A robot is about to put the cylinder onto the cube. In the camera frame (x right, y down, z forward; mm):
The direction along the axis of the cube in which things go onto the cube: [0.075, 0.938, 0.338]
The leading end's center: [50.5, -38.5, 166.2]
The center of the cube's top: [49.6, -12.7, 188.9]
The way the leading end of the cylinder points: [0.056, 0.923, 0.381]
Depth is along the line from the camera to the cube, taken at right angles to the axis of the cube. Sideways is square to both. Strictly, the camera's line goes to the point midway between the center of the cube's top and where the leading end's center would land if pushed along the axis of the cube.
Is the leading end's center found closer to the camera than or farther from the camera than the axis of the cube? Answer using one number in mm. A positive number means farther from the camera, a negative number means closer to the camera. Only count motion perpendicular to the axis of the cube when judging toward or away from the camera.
-11

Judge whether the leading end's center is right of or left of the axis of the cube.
right

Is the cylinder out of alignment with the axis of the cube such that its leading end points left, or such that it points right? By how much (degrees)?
left, 2°

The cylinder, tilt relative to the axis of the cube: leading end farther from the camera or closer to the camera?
farther
